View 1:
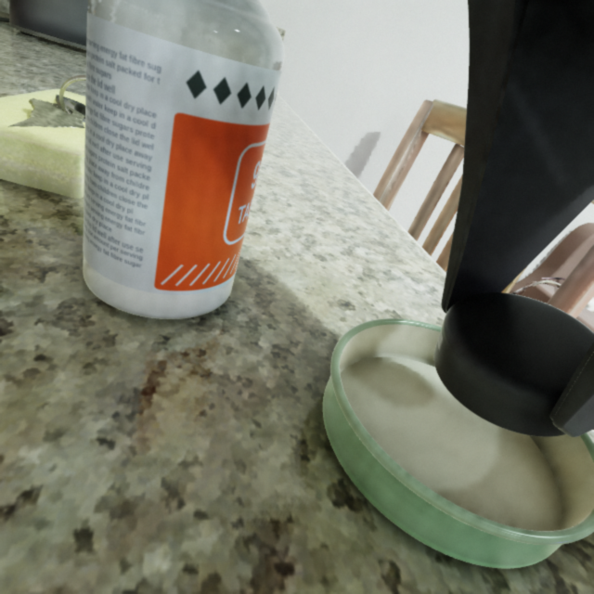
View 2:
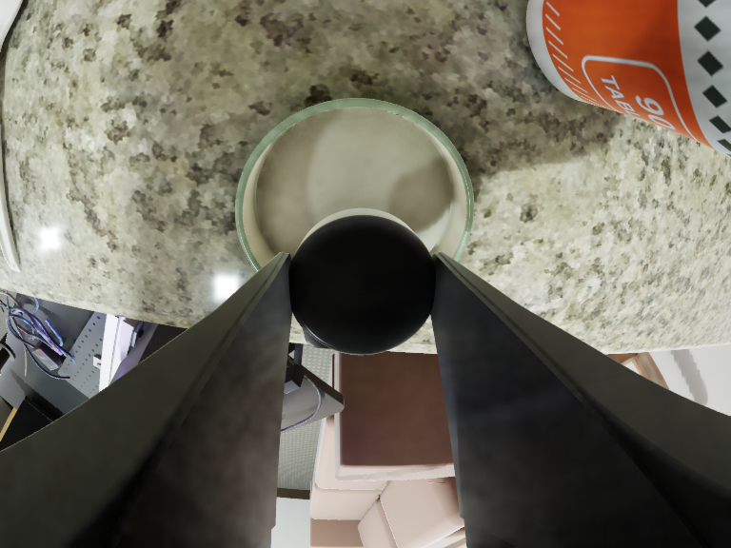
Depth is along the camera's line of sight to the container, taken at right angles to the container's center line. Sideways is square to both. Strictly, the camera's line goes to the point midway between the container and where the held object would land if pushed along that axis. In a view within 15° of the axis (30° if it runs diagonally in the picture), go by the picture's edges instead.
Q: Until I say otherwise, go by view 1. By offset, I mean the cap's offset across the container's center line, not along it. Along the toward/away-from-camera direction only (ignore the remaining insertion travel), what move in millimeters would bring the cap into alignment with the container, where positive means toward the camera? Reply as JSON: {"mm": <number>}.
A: {"mm": 11.7}

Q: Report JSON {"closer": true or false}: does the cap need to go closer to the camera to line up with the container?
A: {"closer": true}

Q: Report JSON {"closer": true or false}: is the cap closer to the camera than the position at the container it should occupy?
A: {"closer": false}

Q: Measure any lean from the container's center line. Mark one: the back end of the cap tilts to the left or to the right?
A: left

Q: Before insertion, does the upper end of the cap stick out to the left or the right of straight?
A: left

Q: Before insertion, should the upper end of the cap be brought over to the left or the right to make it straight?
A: right

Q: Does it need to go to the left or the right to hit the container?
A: left

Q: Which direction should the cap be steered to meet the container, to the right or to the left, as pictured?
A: It should be steered to the left.

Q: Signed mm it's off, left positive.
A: -5.4 mm

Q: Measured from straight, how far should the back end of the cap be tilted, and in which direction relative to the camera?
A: 12.5°, away from the camera

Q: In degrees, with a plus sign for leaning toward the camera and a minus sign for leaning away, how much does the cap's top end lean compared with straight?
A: +12.5°
